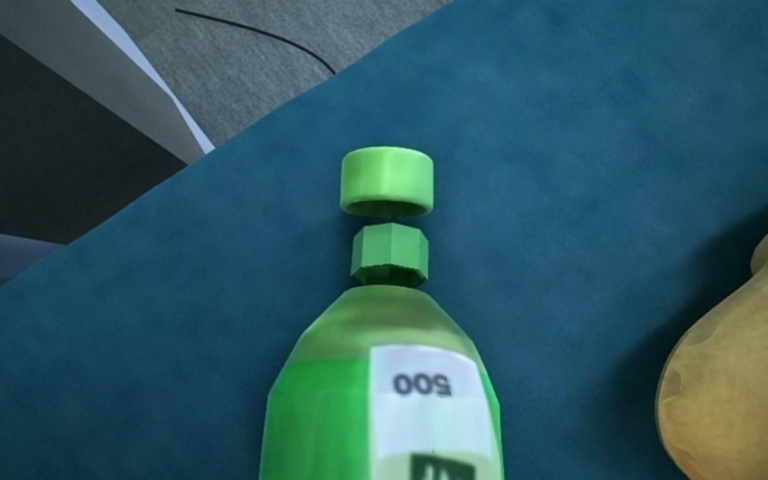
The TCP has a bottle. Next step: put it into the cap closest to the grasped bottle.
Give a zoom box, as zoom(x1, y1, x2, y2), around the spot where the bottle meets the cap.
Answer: zoom(170, 160, 490, 480)
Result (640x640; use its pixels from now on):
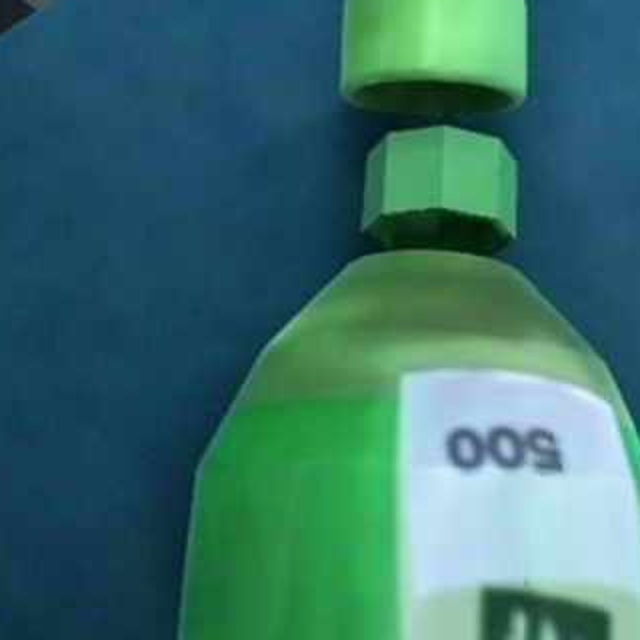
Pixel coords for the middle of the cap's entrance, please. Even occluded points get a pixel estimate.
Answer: (433, 98)
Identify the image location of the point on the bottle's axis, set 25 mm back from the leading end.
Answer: (435, 299)
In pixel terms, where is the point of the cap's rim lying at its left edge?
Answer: (350, 95)
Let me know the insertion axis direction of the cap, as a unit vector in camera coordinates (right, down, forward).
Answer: [0.04, -0.99, 0.15]
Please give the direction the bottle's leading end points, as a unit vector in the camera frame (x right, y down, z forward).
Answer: [0.05, -0.91, 0.42]
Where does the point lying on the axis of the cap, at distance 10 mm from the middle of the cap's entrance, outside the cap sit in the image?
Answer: (430, 158)
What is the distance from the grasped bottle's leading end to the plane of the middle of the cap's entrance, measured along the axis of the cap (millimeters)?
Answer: 8.8 mm
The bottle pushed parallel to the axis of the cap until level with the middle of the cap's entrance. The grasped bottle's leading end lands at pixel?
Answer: (443, 109)
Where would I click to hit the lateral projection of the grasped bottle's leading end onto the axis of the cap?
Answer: (431, 150)
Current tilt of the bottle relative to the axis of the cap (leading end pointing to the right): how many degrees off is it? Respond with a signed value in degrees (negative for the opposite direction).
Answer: 1
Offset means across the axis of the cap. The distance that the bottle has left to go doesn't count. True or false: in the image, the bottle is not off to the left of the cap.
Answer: True
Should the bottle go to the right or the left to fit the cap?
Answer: It should go to the left.
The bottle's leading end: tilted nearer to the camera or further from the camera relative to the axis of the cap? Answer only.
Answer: further
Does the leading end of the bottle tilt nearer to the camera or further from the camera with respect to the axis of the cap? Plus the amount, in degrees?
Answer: further, 16°
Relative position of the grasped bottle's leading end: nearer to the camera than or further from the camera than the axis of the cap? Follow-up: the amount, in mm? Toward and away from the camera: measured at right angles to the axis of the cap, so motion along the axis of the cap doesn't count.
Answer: further, 8.5 mm
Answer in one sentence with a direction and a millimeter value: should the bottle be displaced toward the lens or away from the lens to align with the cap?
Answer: It should be displaced 8.5 mm toward the lens.
